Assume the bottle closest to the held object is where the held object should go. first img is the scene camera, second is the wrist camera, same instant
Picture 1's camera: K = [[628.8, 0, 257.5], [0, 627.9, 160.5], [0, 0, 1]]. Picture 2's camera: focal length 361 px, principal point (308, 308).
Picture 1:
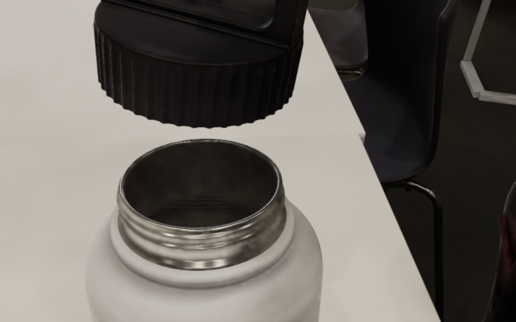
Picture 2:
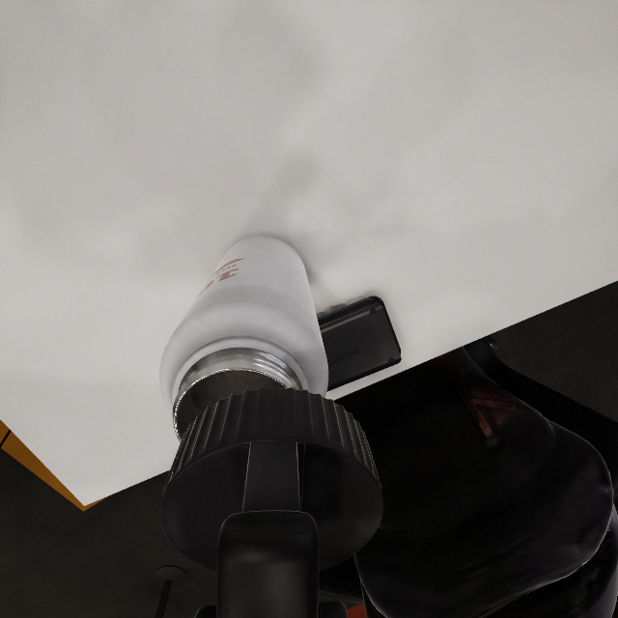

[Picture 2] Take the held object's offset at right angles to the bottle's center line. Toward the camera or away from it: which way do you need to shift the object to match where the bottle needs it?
Away
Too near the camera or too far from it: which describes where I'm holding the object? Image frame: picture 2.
Too near the camera.
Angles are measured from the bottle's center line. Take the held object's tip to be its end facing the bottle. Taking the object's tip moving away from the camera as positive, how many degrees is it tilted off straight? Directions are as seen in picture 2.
-6°
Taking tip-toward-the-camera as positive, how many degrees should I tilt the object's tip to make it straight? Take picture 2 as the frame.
-6 degrees
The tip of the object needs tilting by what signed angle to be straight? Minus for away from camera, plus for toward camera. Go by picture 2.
-6°
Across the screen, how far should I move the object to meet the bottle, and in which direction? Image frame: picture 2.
16 mm to the left
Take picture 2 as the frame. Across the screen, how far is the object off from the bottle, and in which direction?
16 mm to the right
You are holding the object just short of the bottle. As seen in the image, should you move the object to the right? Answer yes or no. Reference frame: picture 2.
No
